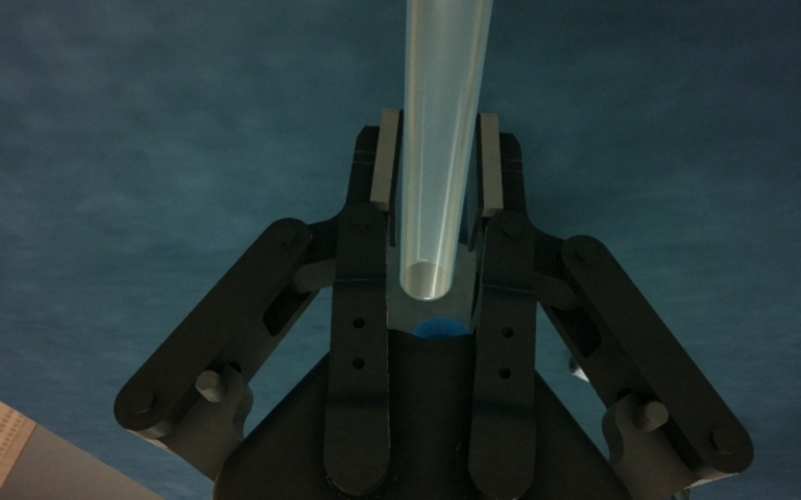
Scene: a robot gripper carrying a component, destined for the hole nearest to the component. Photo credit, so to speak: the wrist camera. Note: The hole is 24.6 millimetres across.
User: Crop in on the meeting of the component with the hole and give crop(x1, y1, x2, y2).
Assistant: crop(230, 80, 580, 430)
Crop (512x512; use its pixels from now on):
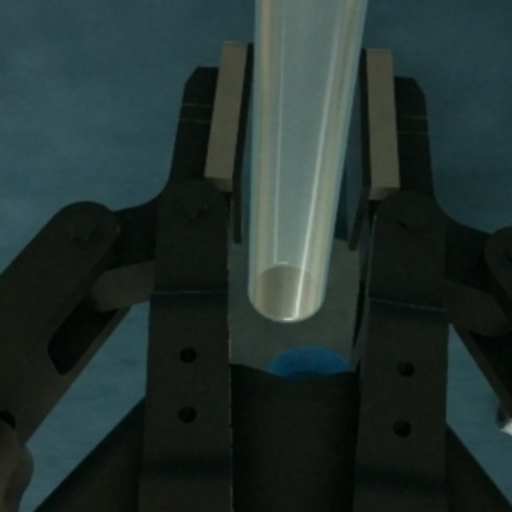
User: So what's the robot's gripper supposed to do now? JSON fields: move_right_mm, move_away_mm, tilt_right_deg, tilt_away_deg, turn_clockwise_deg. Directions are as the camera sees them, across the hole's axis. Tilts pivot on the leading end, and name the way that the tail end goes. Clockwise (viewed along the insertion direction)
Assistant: {"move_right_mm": 10.0, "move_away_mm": -15.3, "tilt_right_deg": 0, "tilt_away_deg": 0, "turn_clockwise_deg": 0}
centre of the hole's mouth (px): (311, 384)
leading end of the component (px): (286, 292)
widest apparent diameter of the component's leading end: 77 px
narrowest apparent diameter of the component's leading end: 60 px
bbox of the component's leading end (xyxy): [247, 263, 324, 323]
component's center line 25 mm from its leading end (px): (291, 230)
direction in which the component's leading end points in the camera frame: [-0.02, 0.66, 0.75]
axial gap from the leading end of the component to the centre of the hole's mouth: 21.0 mm
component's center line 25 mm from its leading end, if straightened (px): (291, 231)
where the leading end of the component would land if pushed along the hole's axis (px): (282, 336)
